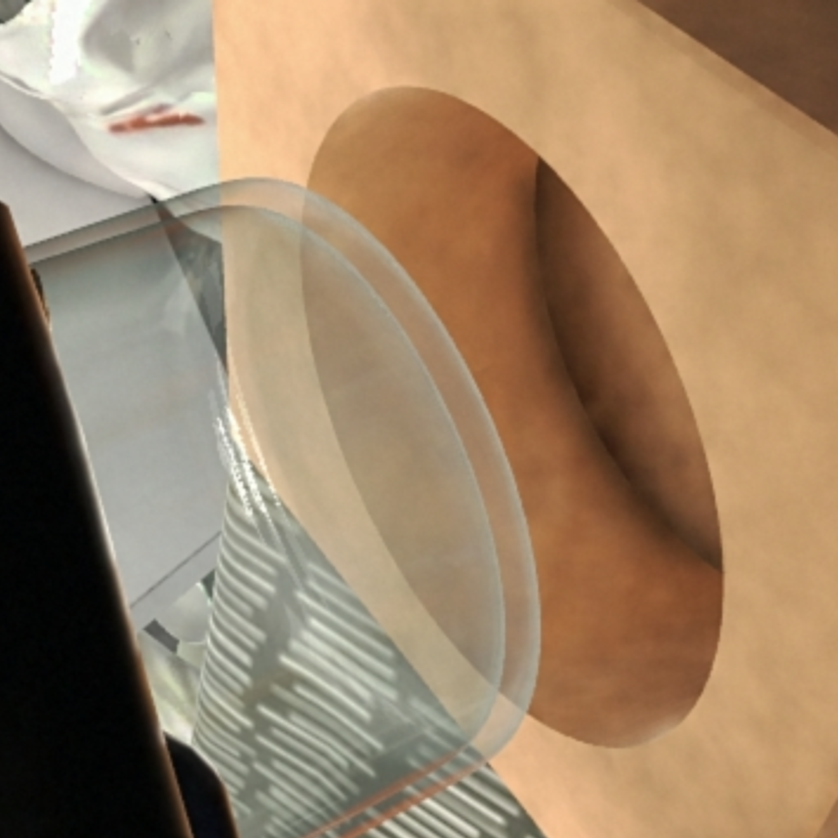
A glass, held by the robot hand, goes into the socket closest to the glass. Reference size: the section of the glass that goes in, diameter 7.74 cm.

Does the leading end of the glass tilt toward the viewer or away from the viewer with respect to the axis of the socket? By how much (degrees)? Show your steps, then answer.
If it were straight, the glass would be seen about 67° from end-on
It's seen about 67° from end-on
Its back end leans 67 - 67 = 0°
Answer: 0 deg

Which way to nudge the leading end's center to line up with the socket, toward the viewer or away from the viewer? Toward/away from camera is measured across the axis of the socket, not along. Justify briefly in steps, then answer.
Leading end at (371, 466), socket at (476, 431)
Gap along the axis ≈ 9.0 mm
Pushed straight in, it lands at (434, 439)
Its miss has a component of 41.0 px away from the viewer
Scale that way ≈ 3.84 px/mm
Offset = 41.0 / 3.84 = 10.7 mm
Answer: toward

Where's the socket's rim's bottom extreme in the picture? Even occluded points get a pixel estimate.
(614, 748)

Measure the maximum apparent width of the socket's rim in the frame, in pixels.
704

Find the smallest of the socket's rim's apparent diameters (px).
339

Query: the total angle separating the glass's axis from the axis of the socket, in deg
0

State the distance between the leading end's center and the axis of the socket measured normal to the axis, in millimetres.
10.7
